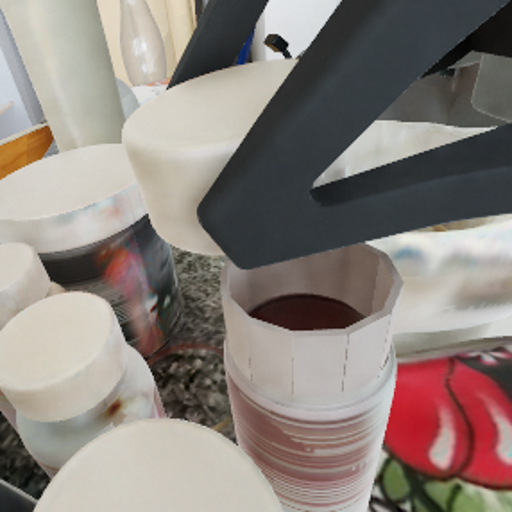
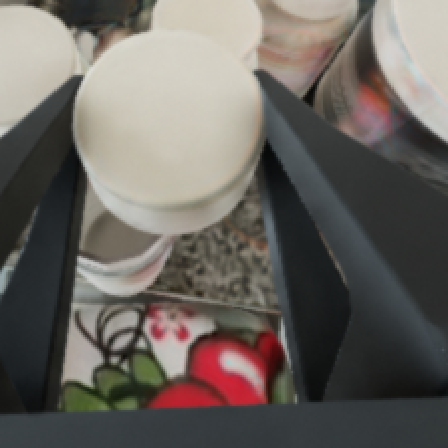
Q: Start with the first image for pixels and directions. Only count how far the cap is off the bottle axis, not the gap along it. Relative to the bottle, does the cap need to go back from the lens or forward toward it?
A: Forward toward the lens, 10.7 mm.
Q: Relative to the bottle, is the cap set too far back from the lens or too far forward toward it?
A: Too far back from the lens, 10.7 mm.
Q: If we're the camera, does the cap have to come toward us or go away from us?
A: toward us
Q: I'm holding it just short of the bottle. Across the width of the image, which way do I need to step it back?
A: To the right.
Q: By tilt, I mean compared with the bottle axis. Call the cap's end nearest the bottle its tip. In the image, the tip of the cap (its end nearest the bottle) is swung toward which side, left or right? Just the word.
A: right
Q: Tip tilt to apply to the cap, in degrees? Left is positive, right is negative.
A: +2°
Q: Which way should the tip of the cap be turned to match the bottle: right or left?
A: Left
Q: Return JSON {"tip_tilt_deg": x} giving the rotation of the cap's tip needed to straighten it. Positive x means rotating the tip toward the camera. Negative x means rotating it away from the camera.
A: {"tip_tilt_deg": 5}
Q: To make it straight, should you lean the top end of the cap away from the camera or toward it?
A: away
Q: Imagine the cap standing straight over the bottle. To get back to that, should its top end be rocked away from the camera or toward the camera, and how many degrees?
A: Away from the camera, 5 degrees.
